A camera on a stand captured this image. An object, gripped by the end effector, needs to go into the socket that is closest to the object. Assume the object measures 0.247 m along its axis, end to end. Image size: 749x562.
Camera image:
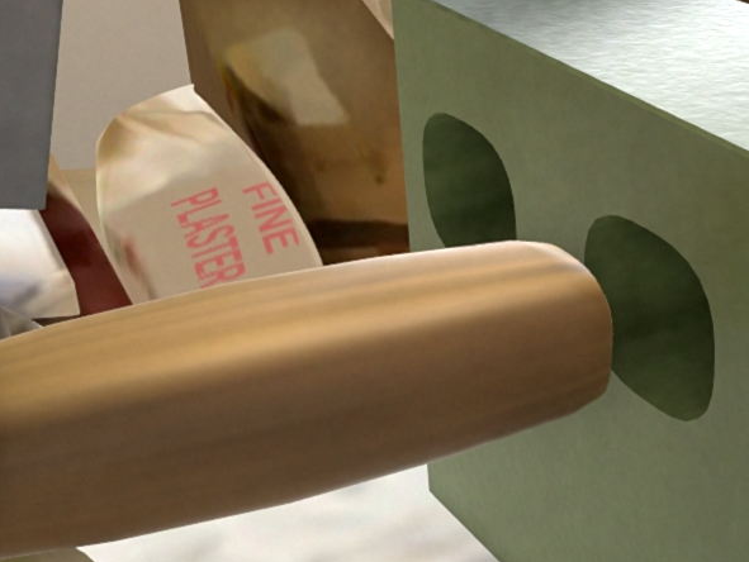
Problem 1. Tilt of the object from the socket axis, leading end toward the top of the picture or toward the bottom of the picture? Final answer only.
Down
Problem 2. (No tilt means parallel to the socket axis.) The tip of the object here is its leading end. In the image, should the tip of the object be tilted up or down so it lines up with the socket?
up
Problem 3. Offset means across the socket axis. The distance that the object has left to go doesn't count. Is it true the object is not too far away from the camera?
Yes
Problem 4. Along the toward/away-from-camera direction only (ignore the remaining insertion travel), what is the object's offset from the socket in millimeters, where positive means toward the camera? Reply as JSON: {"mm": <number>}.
{"mm": 2.0}
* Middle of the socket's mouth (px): (645, 317)
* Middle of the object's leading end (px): (576, 318)
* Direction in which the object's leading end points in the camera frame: [0.86, -0.20, 0.47]
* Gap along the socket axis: 1.14 cm
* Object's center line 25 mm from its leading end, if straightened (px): (408, 370)
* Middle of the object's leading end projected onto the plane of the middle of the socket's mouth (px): (646, 296)
